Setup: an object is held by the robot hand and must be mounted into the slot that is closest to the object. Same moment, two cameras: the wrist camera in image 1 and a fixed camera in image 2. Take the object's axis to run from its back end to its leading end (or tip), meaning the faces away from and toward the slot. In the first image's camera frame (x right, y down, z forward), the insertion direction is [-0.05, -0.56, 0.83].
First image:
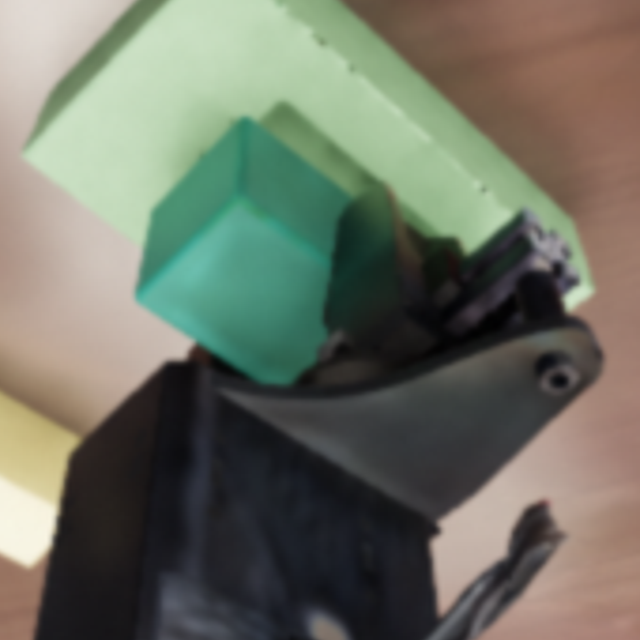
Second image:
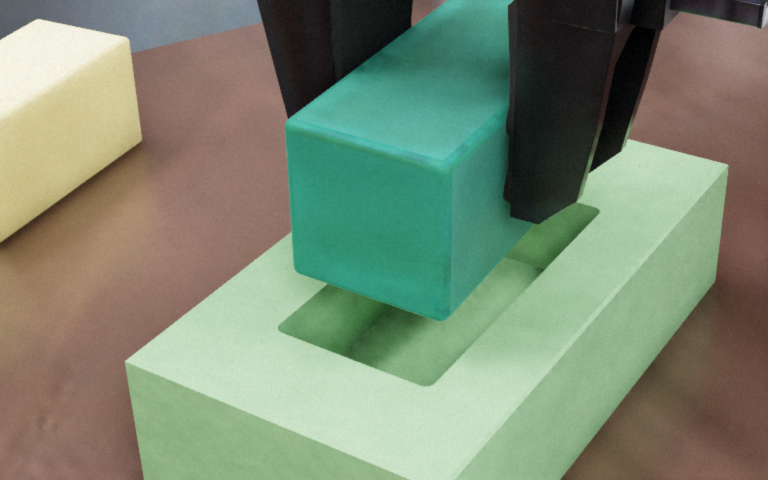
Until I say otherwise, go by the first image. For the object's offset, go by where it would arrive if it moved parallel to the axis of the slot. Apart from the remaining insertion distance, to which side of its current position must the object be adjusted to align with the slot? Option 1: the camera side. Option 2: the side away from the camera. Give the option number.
2
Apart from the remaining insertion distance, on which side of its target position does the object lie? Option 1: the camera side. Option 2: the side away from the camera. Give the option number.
1
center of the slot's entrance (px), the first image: (341, 239)
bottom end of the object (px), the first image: (315, 250)
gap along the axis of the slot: 7.5 mm
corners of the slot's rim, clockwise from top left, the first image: (178, 193), (282, 97), (495, 281), (391, 358)
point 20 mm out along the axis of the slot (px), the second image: (447, 166)
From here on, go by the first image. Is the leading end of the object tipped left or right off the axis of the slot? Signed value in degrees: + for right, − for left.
-1.2
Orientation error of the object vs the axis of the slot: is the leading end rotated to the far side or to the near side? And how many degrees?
far side, 0.8°
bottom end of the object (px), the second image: (454, 212)
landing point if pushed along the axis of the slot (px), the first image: (315, 228)
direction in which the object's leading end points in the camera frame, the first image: [-0.07, -0.55, 0.83]
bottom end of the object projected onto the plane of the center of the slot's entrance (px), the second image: (454, 248)
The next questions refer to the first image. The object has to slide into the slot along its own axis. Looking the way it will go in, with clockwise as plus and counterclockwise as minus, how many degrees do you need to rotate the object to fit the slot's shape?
+2.4°
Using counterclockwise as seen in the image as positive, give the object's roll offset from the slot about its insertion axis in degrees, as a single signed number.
2.4
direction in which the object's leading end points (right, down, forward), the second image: [0.01, 0.84, 0.55]
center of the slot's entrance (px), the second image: (447, 266)
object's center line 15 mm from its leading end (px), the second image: (455, 137)
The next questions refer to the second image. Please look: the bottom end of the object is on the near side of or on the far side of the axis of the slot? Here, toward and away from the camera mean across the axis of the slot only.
far side
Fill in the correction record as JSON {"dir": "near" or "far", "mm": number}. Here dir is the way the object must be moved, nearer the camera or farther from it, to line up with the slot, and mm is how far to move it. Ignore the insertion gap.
{"dir": "near", "mm": 5.8}
